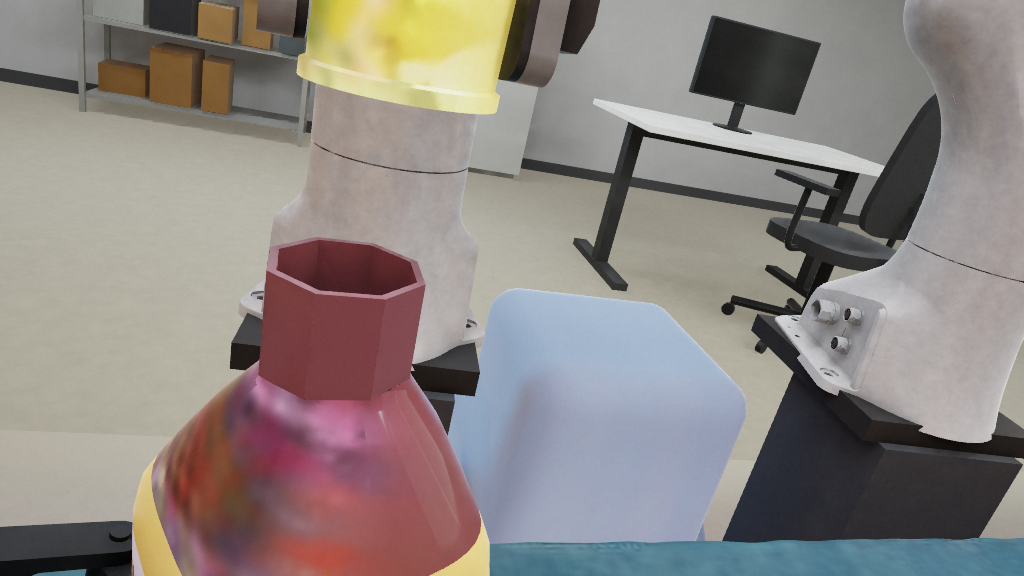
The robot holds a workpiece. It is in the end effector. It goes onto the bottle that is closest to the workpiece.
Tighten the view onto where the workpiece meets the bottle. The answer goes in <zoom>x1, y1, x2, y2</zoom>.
<zoom>160, 0, 580, 420</zoom>
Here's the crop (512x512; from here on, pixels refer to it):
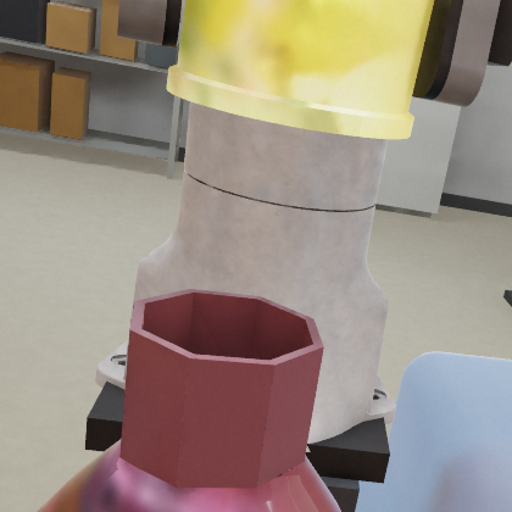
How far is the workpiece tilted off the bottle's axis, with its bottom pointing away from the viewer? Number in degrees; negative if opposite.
-0.9
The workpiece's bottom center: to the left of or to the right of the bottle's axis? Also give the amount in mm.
right, 5 mm
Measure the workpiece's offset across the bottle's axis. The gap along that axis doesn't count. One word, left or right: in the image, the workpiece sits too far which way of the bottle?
right
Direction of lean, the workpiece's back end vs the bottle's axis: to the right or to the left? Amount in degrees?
right, 0.5 deg
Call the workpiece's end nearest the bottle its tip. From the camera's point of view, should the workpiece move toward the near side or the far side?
Toward the near side.
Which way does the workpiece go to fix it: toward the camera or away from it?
Toward the camera, 7 mm.
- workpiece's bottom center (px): (291, 115)
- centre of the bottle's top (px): (228, 322)
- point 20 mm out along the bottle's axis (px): (246, 184)
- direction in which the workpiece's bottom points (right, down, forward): [-0.22, 0.91, 0.35]
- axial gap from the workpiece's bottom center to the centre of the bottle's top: 29 mm
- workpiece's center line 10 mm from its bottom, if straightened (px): (303, 39)
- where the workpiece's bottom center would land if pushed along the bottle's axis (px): (263, 309)
